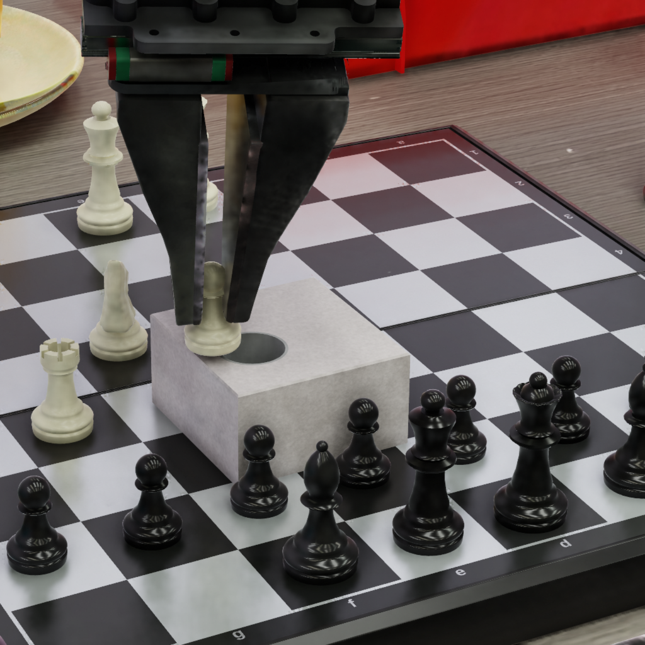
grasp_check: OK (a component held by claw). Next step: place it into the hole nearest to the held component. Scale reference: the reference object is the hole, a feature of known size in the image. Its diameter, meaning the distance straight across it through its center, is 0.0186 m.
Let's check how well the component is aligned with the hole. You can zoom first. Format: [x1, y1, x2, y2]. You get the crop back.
[80, 180, 340, 440]
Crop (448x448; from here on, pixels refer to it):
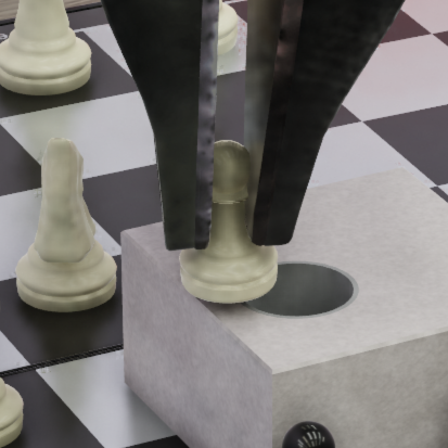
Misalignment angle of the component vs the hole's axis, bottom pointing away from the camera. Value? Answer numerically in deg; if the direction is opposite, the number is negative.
+1
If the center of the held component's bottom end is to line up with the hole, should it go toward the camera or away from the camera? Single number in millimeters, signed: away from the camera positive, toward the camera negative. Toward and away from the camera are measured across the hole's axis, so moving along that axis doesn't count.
+3
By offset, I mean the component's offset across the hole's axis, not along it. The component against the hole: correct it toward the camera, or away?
away
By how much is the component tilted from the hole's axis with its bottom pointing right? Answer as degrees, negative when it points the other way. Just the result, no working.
+1
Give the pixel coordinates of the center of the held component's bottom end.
(229, 281)
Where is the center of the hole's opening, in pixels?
(296, 289)
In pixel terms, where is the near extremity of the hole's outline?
(296, 316)
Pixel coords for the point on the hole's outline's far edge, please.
(295, 263)
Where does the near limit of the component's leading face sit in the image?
(229, 304)
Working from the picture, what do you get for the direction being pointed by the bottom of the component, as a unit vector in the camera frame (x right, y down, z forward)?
[0.00, 0.88, 0.47]
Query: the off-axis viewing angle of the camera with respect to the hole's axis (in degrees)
63
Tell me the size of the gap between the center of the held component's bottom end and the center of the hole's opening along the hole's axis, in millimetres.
3
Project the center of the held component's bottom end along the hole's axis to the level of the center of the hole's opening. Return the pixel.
(229, 297)
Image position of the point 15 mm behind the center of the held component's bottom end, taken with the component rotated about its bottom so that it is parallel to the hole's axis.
(228, 197)
